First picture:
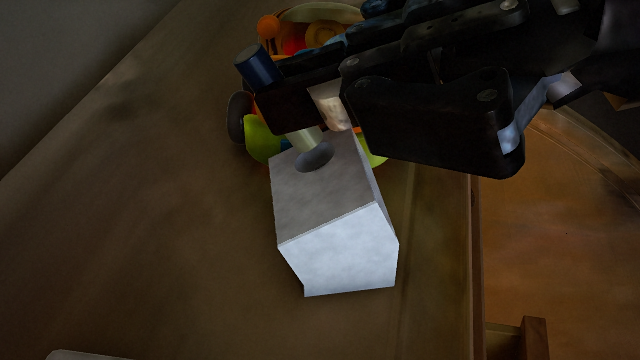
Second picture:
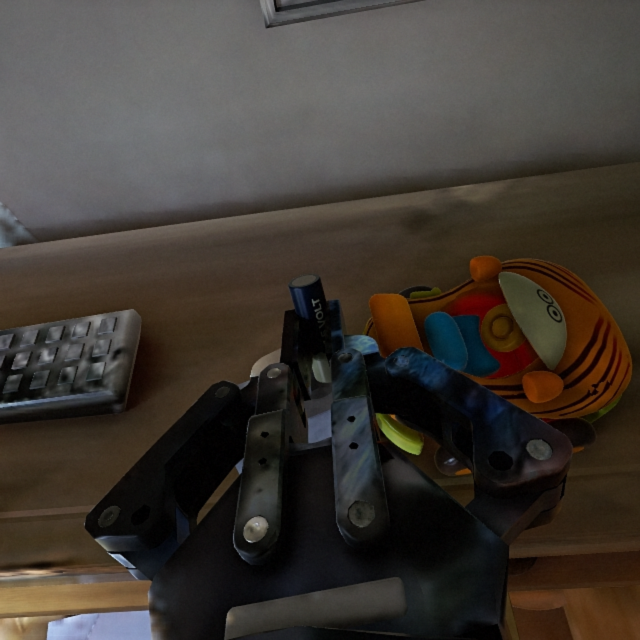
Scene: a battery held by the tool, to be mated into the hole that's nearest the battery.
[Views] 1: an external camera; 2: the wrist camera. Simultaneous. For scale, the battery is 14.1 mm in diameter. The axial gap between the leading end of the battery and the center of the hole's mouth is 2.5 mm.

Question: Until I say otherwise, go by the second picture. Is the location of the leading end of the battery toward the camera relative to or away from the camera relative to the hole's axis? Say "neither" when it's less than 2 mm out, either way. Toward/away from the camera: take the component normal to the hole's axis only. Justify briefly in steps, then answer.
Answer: The second picture: leading end at x=330, y=376, hole at x=317, y=384
The first picture: leading end at x=311, y=144, hole at x=314, y=157
Let g be the gap along the axis, d the offset away from the second picture's camera, and s the offset to the right in the second picture
s ≈ 7.1 mm
In the second picture it looks 2.0 mm out along the axis: 0.76 g + 0.65 d - 0.02 s = 2.0
In the first picture it looks 1.6 mm across the axis (right is positive): -0.96 d + 0.28 s = 1.6
Solving: g = 2.5 mm, d = 0.4 mm
Answer: neither
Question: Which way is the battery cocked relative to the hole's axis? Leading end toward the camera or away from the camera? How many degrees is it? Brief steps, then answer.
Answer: If it were straight, the battery would be seen about 50° from end-on
It's seen about 55° from end-on
Its back end leans 55 - 50 = 5° away from the camera, so its leading end points toward the camera
Answer: Toward, 5 degrees
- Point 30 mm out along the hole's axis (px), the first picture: x=283, y=102
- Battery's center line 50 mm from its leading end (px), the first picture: x=247, y=54
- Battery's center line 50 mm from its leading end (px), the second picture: x=304, y=281
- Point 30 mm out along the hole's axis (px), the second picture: x=302, y=334
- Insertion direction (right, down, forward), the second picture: [0.22, 0.82, 0.53]
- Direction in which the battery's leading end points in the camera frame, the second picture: [0.23, 0.86, 0.45]
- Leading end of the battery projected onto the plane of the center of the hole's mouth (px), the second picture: x=331, y=379
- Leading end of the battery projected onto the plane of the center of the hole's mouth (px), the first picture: x=313, y=148
